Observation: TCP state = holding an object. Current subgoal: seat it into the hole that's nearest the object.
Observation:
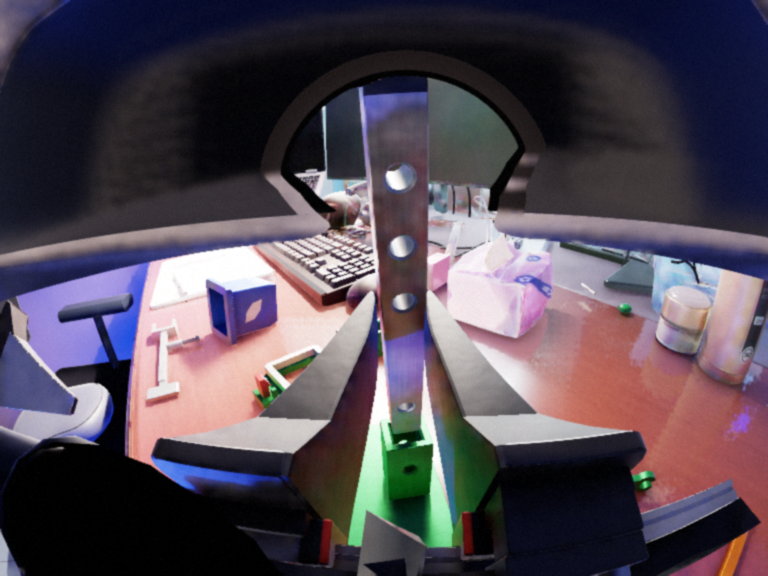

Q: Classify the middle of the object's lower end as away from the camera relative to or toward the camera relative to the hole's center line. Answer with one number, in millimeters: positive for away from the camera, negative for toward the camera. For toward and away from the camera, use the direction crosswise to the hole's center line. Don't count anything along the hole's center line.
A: -0.2
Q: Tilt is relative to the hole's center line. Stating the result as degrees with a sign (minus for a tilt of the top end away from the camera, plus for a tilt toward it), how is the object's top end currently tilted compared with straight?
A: +19°
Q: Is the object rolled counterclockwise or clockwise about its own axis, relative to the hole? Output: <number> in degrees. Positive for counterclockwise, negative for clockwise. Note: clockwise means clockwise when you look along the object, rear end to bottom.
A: -2
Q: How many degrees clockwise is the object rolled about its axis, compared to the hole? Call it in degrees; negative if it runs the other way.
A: 2
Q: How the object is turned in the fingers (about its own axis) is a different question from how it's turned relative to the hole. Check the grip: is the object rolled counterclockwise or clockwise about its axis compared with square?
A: Counterclockwise
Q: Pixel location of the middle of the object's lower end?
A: (404, 422)
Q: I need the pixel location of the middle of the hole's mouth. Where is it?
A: (405, 431)
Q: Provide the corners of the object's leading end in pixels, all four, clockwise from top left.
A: (389, 413), (414, 409), (419, 431), (393, 435)
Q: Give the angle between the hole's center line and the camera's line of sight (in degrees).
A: 45 degrees
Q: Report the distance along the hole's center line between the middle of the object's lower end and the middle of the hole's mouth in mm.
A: 7.0 mm
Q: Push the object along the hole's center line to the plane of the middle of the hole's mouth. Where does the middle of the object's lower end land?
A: (404, 431)
